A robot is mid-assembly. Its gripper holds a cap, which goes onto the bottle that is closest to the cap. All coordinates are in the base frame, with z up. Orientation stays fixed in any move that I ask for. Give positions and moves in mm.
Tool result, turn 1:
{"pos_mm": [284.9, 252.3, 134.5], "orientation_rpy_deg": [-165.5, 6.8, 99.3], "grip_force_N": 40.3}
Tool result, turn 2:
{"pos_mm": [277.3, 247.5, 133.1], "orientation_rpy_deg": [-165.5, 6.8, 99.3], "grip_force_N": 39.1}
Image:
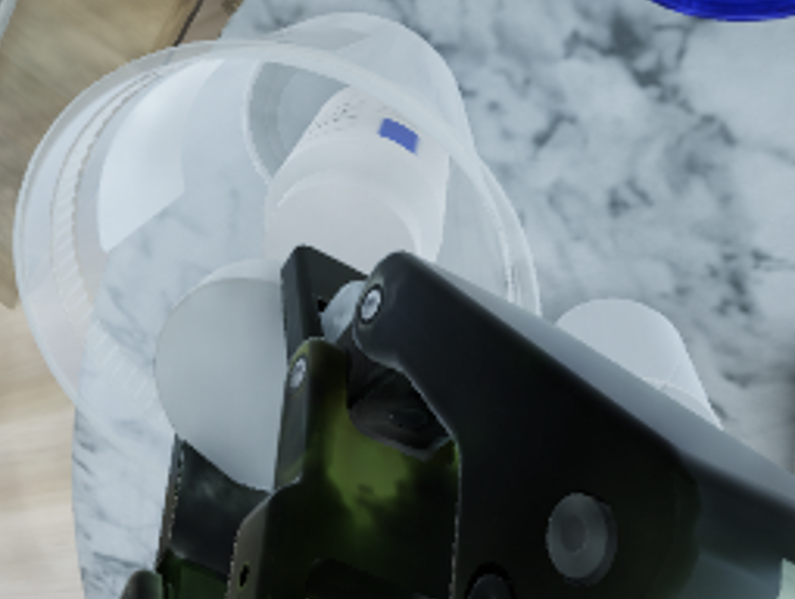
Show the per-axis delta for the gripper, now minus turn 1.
[-7.6, -4.8, -1.4]
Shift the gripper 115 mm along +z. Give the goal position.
[277.3, 247.5, 248.1]
